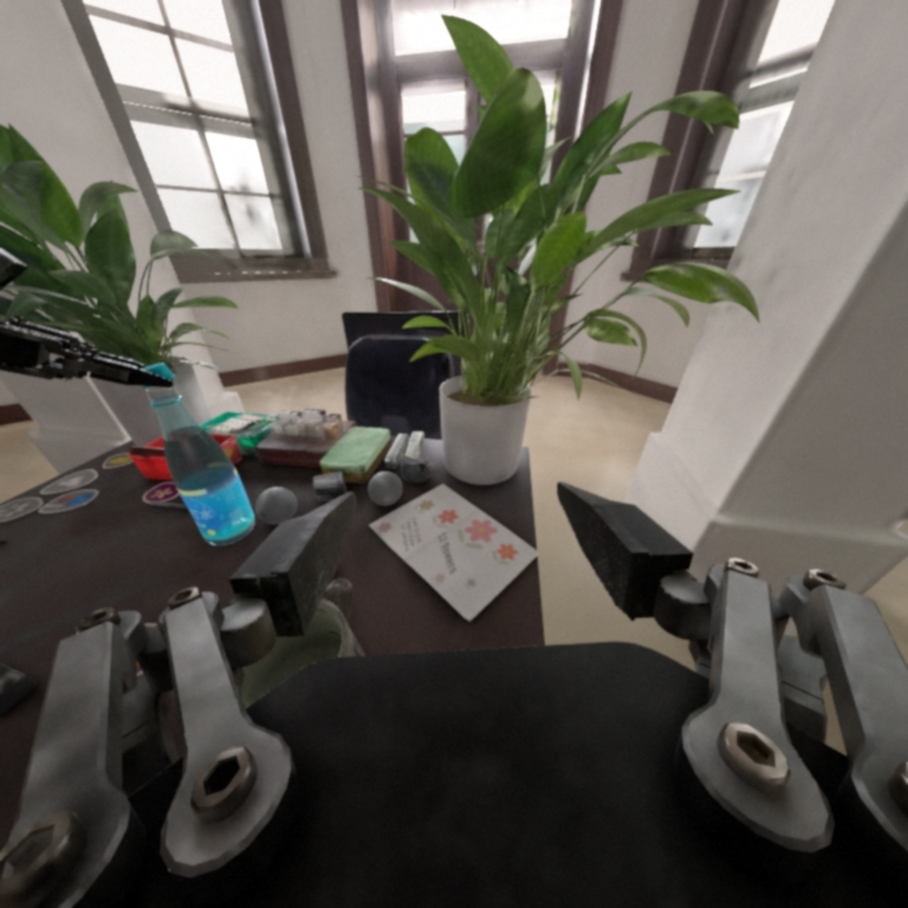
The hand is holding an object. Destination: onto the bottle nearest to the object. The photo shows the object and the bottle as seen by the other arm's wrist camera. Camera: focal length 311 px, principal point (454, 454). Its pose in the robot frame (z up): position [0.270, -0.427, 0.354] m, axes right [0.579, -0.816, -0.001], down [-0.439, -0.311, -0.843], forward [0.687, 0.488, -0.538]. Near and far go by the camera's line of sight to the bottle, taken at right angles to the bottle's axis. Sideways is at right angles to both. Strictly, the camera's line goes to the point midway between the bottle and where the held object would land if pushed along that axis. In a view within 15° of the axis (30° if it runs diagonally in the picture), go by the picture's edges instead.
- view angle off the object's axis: 82°
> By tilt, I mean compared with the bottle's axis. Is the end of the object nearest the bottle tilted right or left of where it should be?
right
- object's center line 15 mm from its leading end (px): (149, 369)
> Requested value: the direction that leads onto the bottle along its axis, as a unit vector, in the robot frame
[0.00, 0.00, -1.00]
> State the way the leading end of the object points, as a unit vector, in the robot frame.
[0.17, -0.14, -0.98]
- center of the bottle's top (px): (159, 387)
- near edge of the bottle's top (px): (160, 390)
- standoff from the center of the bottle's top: 6.1 mm
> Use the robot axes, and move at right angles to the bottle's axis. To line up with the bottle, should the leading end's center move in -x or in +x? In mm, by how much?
-x, 2.7 mm
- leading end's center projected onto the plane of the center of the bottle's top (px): (162, 387)
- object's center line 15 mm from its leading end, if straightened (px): (152, 369)
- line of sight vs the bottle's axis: 75°
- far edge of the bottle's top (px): (157, 385)
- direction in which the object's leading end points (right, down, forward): [0.21, 0.79, 0.57]
